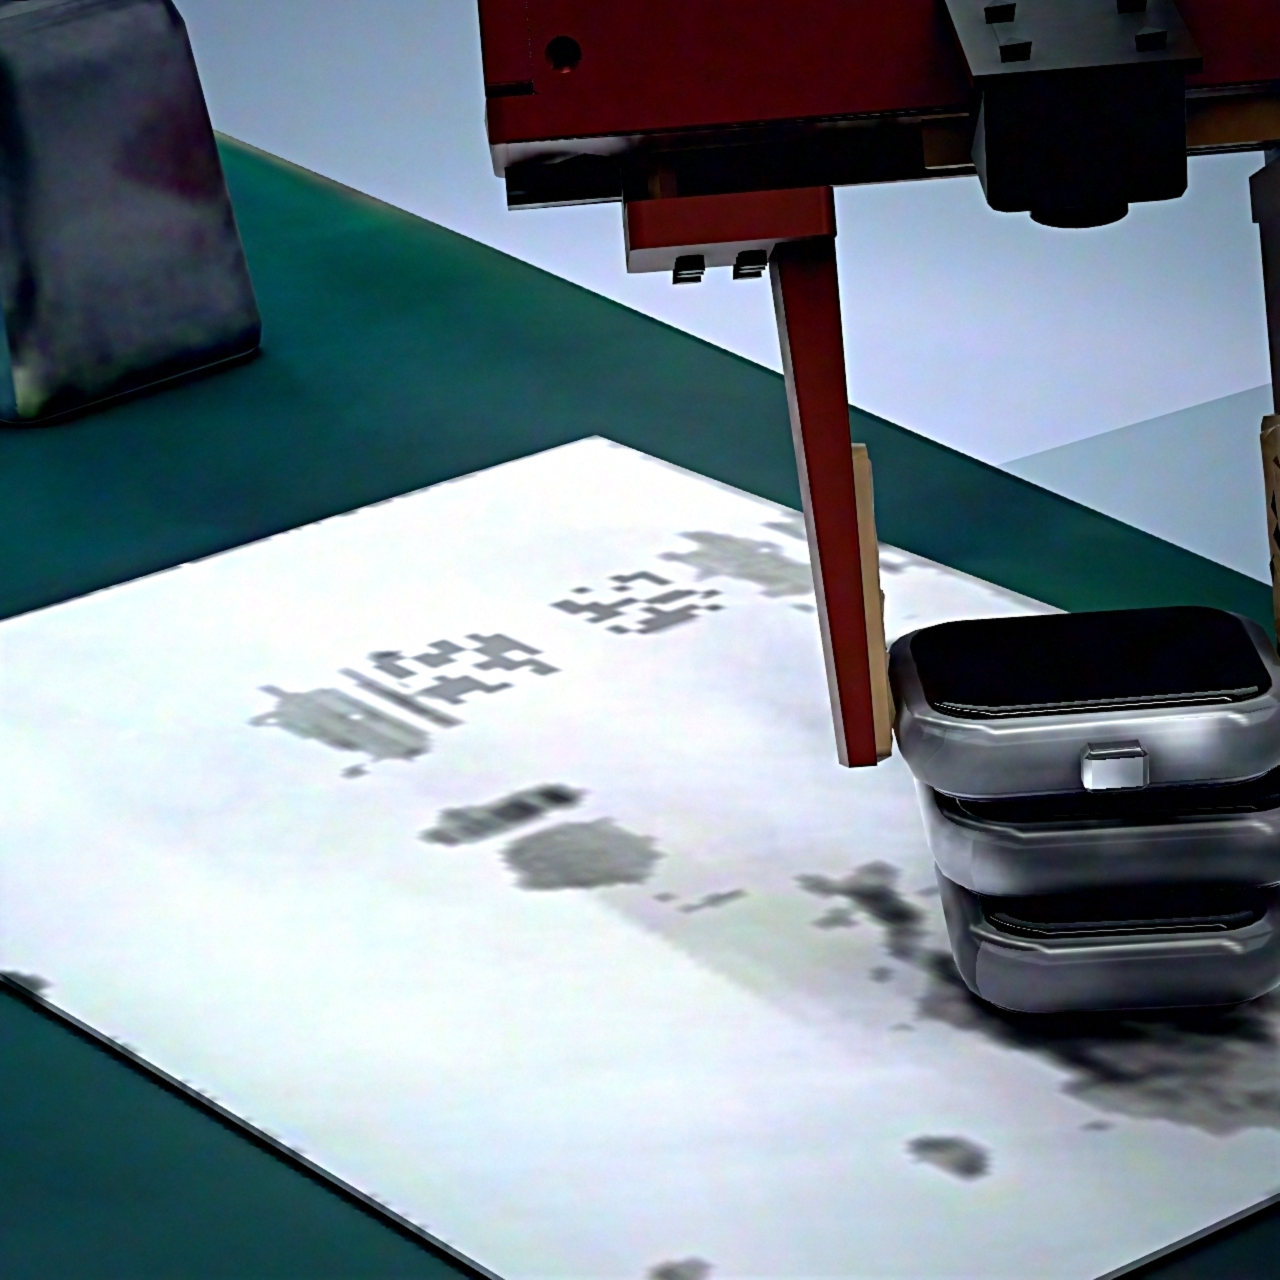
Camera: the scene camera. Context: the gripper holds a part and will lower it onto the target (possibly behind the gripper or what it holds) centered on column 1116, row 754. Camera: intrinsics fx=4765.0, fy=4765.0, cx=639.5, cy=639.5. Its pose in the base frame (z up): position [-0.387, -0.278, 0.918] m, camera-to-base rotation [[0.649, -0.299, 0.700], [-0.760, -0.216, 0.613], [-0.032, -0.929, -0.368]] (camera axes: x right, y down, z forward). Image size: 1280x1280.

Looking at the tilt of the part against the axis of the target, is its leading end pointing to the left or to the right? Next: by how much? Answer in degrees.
1° right
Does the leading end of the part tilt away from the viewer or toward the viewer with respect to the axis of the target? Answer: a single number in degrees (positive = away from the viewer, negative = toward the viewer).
-2
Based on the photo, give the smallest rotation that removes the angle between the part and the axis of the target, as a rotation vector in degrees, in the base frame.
[2, -1, 0]
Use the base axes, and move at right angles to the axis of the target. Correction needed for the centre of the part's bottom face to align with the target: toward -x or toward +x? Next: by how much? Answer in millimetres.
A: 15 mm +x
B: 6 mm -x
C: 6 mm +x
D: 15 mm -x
C
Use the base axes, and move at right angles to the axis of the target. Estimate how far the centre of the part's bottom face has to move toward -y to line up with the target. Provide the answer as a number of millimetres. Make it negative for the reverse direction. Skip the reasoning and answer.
0
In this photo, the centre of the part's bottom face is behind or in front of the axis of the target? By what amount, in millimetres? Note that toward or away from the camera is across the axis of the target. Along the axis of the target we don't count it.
5 mm in front
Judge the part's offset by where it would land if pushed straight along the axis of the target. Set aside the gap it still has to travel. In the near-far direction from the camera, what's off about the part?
It's too near the camera.
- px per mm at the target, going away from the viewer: 3.0
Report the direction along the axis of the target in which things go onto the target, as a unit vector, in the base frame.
[0.00, 0.00, -1.00]
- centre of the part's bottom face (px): (1090, 758)
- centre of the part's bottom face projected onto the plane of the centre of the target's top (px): (1090, 770)
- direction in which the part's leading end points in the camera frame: [0.05, 0.94, 0.33]
